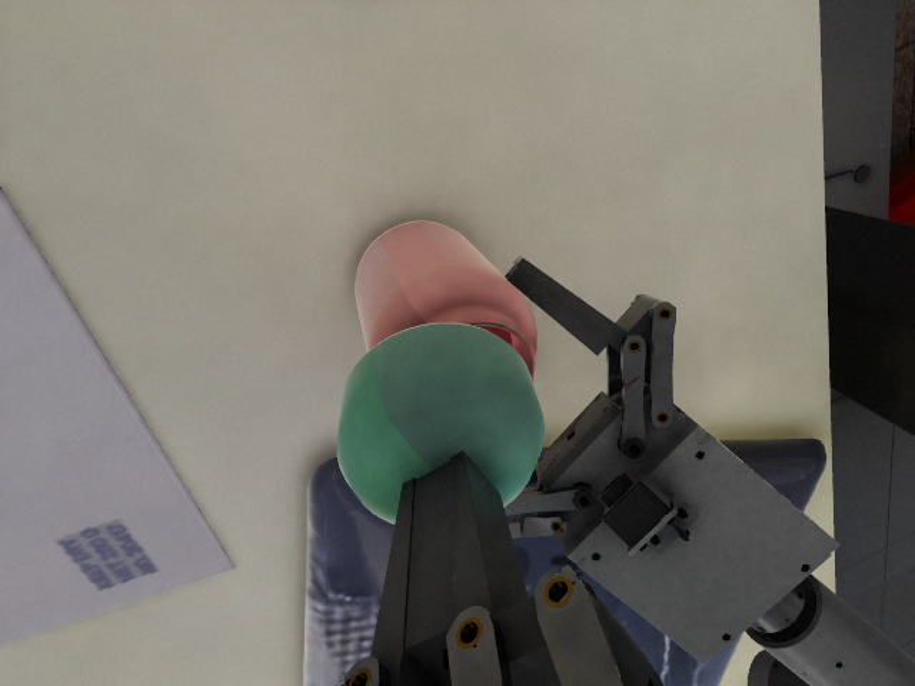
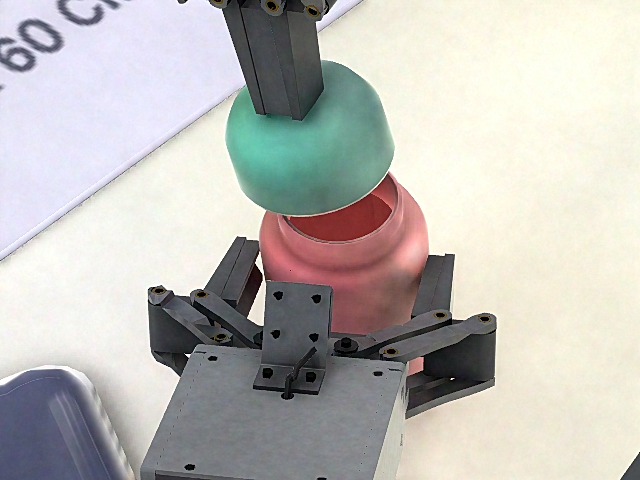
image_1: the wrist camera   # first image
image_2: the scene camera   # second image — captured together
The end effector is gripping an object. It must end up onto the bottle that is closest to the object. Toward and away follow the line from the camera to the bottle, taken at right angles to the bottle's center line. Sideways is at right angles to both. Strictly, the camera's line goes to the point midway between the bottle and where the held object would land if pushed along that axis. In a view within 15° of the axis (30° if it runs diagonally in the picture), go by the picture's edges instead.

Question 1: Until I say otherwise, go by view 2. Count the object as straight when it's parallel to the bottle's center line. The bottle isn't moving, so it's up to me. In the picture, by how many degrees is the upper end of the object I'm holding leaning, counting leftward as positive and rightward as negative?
8°
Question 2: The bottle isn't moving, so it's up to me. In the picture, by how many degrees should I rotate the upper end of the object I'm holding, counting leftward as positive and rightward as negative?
-8°
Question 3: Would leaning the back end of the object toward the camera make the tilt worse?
No
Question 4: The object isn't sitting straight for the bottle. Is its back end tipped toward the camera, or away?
Away
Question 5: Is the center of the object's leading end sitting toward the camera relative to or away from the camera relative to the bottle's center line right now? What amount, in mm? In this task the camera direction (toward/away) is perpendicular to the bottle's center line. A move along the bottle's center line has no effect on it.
Away, 14.7 mm
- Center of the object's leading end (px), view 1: (437, 402)
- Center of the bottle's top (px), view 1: (472, 381)
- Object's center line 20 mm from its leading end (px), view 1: (441, 437)
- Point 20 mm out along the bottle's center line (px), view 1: (486, 408)
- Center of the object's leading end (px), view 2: (316, 160)
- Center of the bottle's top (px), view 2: (338, 198)
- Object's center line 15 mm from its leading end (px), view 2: (308, 137)
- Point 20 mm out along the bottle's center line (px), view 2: (335, 168)
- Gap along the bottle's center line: 10.4 mm
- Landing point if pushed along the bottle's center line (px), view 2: (317, 176)
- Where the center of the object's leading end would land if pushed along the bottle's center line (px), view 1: (431, 388)
